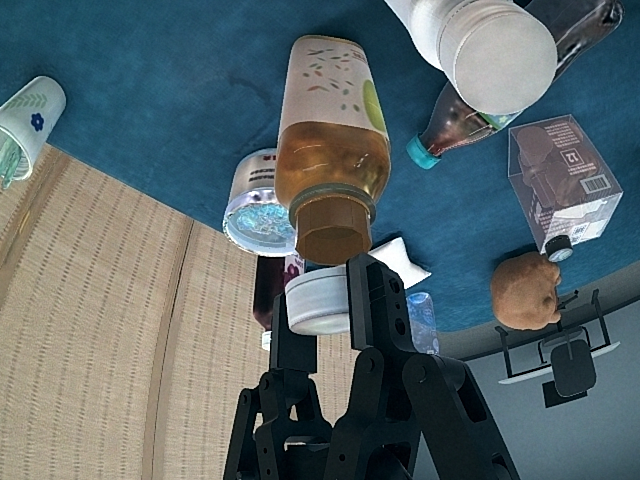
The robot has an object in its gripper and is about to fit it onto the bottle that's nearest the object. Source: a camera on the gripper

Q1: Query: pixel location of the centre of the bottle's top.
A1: [333, 247]

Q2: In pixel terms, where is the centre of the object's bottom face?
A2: [330, 285]

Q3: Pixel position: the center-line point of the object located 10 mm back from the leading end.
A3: [333, 306]

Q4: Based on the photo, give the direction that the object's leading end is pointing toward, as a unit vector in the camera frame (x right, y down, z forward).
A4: [-0.11, -0.88, 0.47]

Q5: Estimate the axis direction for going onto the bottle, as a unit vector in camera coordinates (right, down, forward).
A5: [-0.01, -0.84, 0.54]

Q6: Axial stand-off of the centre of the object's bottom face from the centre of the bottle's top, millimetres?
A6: 15 mm

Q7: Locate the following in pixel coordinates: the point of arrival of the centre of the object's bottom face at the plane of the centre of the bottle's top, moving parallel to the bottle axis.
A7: [329, 255]

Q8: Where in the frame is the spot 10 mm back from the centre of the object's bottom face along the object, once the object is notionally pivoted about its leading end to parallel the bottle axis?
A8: [331, 305]

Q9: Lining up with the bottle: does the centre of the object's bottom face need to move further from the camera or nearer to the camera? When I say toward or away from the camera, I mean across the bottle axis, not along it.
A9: nearer

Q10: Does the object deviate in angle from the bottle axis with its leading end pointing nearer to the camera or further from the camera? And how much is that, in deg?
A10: 5° nearer

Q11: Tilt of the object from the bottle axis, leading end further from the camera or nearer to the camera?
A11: nearer

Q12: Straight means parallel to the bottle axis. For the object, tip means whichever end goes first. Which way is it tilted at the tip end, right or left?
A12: left

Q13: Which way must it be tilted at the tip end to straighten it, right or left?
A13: right
